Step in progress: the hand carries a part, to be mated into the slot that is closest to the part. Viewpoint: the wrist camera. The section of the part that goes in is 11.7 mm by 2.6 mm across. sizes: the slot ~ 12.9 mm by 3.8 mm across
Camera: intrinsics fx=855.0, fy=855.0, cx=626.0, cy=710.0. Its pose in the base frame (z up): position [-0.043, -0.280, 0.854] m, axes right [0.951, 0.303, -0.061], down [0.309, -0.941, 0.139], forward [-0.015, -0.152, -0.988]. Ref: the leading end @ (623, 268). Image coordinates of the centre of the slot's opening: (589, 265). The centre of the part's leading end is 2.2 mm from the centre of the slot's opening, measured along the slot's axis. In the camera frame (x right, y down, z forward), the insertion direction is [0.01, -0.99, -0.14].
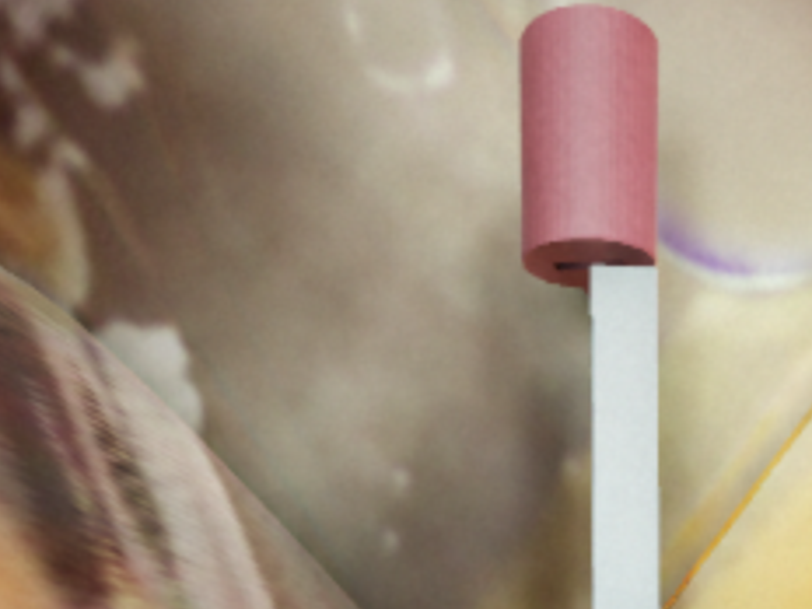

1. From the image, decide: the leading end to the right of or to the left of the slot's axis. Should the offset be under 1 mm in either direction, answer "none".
Right
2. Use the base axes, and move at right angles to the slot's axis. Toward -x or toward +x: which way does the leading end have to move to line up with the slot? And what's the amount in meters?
0.0063 m -x
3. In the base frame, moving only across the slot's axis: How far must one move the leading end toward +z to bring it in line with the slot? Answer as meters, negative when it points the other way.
-0.0045
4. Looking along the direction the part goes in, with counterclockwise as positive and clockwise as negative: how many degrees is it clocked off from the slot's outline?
-13°
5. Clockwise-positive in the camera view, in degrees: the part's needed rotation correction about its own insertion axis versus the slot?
-13°
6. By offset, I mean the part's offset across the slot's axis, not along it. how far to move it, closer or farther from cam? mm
farther, 5.0 mm
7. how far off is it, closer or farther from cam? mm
closer, 5.0 mm
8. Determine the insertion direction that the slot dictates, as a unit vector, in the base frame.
[-0.30, 0.96, 0.00]
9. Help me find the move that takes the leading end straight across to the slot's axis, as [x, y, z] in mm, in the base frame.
[-6.3, -1.9, -4.5]
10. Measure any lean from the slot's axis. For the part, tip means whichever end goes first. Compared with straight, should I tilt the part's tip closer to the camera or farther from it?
Closer to the camera.
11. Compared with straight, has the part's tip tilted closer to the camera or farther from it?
Farther from the camera.
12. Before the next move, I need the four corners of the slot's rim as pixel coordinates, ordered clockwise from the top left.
(552, 263), (622, 259), (625, 267), (557, 271)
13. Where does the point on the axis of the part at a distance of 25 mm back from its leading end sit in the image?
(624, 409)
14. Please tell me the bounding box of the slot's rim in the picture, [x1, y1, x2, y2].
[552, 259, 625, 271]
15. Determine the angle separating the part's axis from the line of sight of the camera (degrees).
61
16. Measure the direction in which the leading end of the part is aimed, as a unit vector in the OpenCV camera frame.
[0.00, -1.00, 0.03]
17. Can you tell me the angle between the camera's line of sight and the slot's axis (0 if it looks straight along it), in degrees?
71
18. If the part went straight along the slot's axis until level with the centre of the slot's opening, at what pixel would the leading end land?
(623, 255)
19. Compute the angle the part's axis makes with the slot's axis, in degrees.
10
